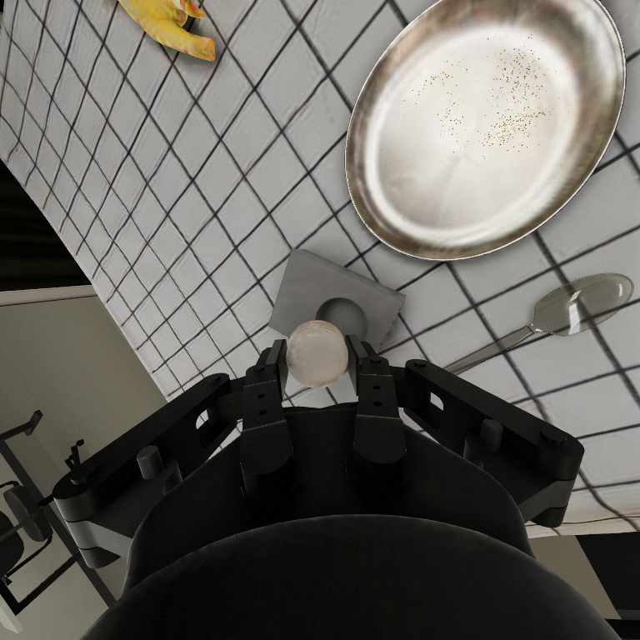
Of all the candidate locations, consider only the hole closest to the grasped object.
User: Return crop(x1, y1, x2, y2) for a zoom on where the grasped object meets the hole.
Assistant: crop(240, 280, 390, 430)
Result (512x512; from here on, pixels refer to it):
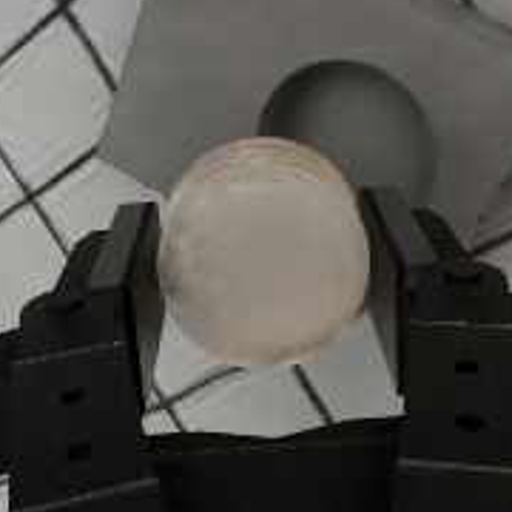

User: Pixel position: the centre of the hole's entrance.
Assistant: (342, 154)

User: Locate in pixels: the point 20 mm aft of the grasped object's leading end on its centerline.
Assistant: (264, 278)

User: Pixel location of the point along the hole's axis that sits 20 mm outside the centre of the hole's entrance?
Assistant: (313, 182)

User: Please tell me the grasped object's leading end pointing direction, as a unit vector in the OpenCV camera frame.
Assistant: [-0.04, -0.29, 0.96]

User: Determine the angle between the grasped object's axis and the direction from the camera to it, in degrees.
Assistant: 24 degrees

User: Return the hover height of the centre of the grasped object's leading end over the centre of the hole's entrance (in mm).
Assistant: 31.0 mm

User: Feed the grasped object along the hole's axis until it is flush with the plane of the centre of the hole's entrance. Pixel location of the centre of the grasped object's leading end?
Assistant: (313, 183)

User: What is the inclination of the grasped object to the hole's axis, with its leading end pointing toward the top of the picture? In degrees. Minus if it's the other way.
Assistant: 1

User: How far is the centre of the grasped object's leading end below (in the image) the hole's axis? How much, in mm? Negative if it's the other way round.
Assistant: 7.6

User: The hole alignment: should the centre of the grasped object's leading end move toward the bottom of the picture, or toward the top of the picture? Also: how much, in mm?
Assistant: up, 7.6 mm
